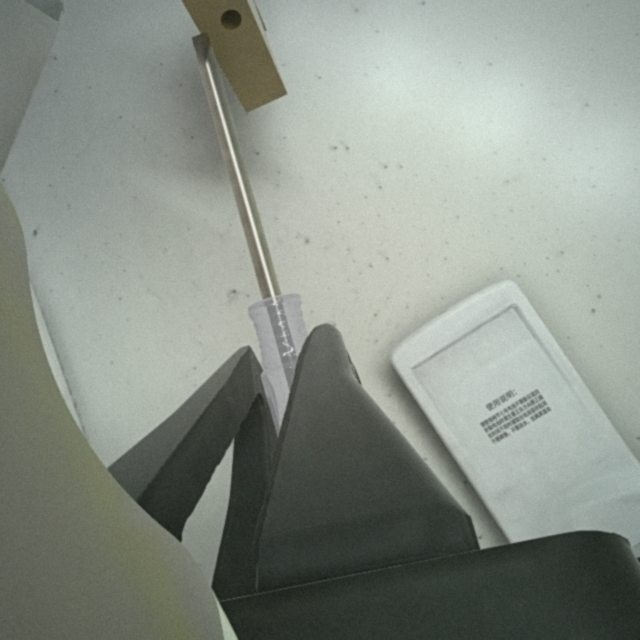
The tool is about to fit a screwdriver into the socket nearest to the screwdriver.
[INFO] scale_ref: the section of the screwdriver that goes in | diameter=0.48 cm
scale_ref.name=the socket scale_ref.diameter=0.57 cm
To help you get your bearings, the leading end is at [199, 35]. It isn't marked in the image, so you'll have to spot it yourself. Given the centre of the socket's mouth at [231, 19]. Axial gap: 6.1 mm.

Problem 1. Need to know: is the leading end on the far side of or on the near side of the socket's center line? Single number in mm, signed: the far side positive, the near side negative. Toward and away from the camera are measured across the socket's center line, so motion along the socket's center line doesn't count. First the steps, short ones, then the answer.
Leading end at [199, 35], socket at [231, 19]
Gap along the axis ≈ 6.1 mm
Pushed straight in, it lands at [194, 18]
Its miss has a component of 11.7 px to the near side
Scale that way ≈ 3.64 px/mm
Offset = 11.7 / 3.64 = 3.2 mm
Answer: -3.2

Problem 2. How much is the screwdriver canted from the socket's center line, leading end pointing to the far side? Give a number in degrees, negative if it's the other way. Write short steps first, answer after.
If it were straight, the screwdriver would be seen about 38° from end-on
It's seen about 53° from end-on
Its rear end leans 53 - 38 = 15° to the far side, so its leading end points to the near side
Answer: -15
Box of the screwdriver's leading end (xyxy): [190, 30, 208, 39]
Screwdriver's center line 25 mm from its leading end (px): [224, 125]
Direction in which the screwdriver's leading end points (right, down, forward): [-0.27, -0.96, 0.08]
